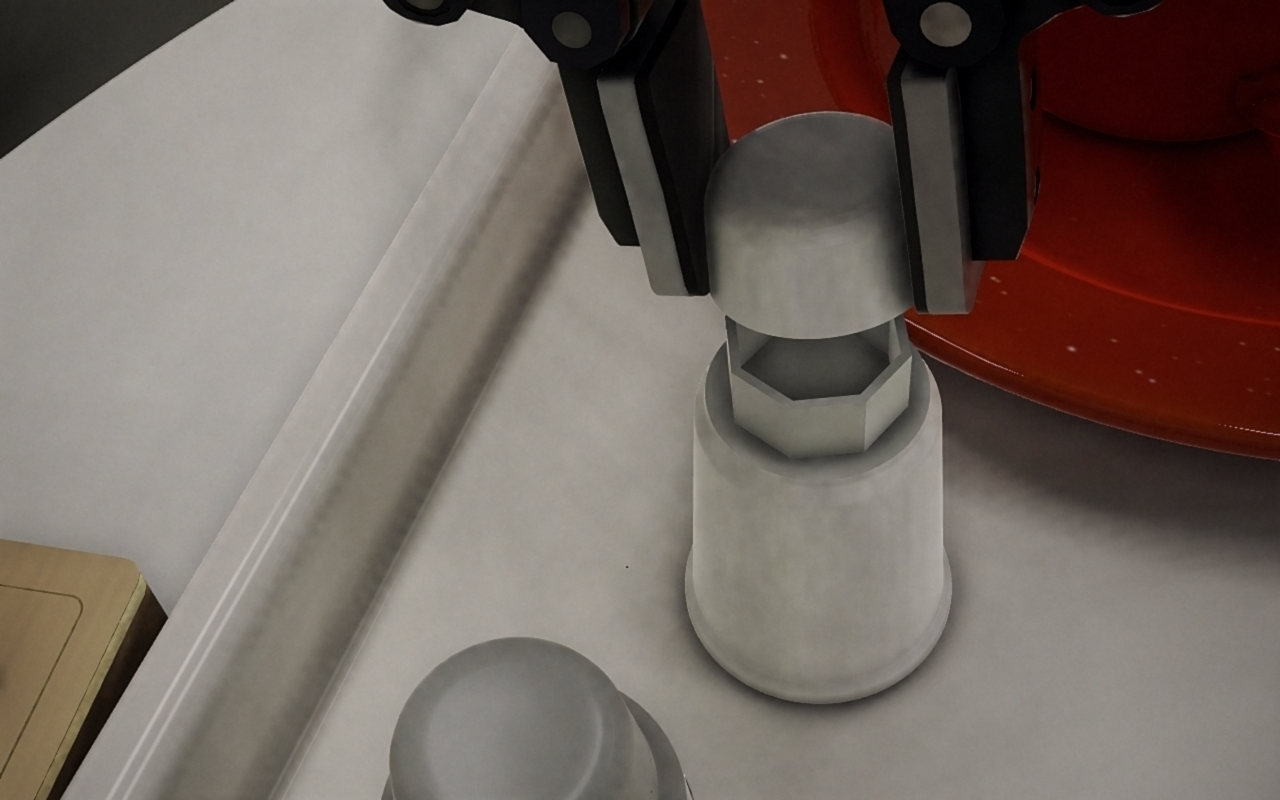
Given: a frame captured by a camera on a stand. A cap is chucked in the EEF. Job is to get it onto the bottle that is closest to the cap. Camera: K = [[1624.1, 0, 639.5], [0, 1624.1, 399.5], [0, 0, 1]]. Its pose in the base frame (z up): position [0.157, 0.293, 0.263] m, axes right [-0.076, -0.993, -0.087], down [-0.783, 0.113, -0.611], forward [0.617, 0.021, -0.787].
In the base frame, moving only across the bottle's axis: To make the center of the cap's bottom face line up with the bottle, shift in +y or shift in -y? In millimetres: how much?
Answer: +y, 1.8 mm
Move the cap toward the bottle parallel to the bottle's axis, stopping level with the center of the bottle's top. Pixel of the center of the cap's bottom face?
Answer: (824, 308)
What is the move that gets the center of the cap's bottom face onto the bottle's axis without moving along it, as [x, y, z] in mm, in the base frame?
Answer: [-4.8, 1.8, 0.0]
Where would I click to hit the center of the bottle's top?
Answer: (816, 335)
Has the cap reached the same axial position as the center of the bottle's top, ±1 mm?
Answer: no
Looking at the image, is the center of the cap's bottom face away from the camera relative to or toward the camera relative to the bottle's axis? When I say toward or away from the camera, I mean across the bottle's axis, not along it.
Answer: away
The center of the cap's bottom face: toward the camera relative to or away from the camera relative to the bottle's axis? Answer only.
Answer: away
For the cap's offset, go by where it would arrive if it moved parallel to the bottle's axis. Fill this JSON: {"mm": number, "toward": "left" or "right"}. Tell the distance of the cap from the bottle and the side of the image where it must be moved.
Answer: {"mm": 1.1, "toward": "left"}
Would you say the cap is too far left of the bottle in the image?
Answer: No
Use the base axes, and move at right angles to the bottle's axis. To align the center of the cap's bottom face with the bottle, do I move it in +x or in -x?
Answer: -x
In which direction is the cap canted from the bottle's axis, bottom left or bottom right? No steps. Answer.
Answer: right
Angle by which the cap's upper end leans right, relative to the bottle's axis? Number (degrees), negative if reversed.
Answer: -7
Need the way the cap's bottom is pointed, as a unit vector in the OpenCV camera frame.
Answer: [0.19, 0.73, 0.66]
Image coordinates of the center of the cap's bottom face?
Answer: (824, 260)
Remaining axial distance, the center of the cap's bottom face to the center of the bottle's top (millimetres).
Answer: 9.8 mm
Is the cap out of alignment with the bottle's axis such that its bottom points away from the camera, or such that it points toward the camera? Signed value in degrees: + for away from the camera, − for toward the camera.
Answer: -9
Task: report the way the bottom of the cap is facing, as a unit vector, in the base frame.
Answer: [-0.18, -0.10, -0.98]
